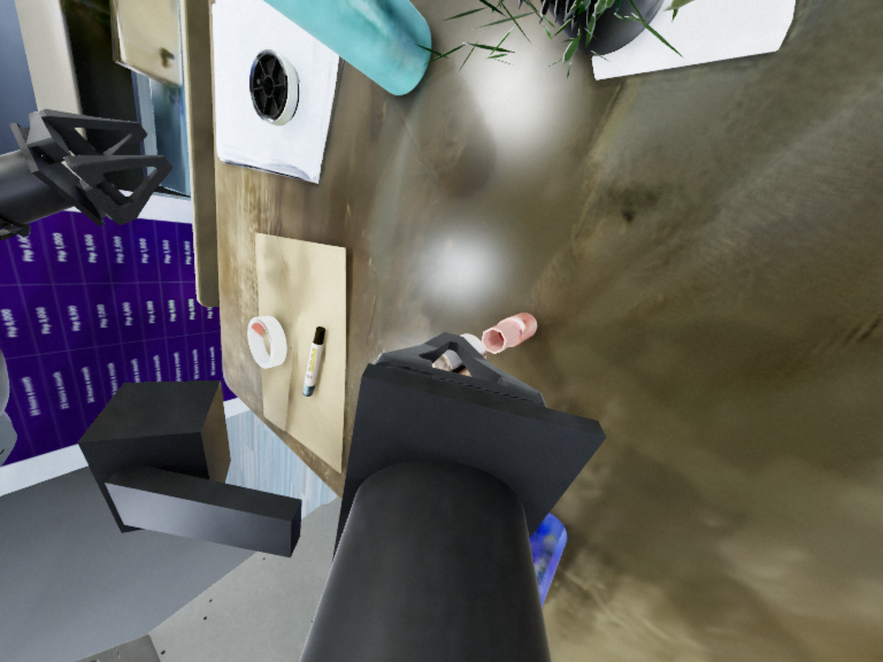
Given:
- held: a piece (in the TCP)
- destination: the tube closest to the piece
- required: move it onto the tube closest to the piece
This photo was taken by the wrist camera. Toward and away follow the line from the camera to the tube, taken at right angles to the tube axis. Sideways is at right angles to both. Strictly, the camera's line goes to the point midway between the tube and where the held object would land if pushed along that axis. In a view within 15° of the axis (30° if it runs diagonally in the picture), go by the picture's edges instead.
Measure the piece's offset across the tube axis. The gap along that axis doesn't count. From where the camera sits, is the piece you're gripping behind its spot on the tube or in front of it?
Behind
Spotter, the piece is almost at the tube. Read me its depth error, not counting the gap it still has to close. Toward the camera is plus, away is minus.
-2 mm
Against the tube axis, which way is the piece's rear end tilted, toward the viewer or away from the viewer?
away
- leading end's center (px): (470, 352)
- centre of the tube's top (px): (493, 340)
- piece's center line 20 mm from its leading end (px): (451, 361)
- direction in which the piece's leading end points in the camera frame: [0.65, -0.22, 0.73]
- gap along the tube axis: 36 mm
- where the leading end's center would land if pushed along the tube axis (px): (491, 341)
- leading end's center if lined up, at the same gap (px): (472, 351)
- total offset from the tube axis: 2 mm
